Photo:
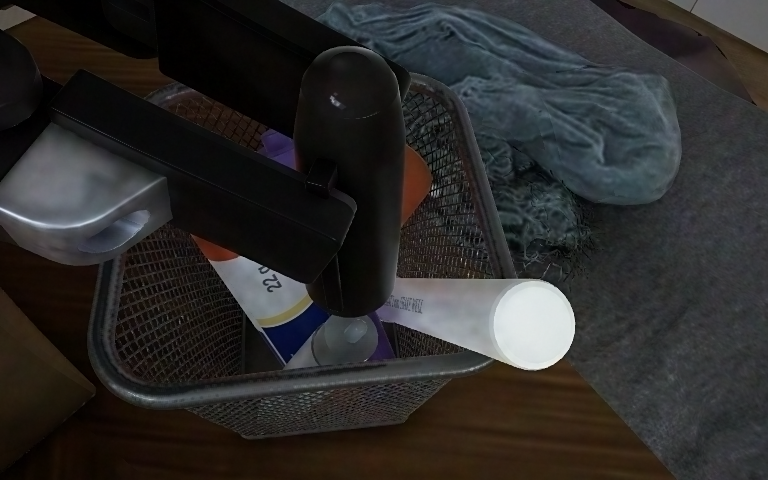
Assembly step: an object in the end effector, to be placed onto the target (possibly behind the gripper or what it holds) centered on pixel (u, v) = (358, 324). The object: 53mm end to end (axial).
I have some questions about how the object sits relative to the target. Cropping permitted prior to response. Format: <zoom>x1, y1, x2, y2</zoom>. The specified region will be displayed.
<zoom>300, 200, 470, 370</zoom>
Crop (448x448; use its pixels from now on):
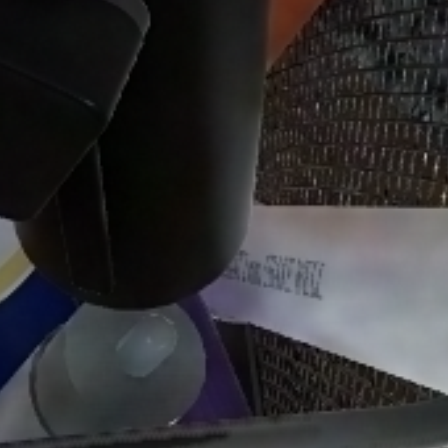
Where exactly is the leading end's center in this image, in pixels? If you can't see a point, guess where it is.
[132, 202]
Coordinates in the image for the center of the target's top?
[154, 329]
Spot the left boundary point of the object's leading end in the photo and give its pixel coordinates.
[11, 200]
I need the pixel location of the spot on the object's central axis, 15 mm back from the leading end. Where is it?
[132, 96]
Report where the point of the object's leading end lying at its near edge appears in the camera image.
[130, 312]
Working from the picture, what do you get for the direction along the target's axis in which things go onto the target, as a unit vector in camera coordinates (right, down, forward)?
[-0.05, 0.56, 0.83]
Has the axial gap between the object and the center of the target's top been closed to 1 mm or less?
no
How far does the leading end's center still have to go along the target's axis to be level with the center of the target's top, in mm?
22.2 mm
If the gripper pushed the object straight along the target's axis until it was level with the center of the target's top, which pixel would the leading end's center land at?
[132, 324]
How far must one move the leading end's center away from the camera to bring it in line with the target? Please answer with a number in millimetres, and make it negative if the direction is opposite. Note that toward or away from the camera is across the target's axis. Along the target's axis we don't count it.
-0.5
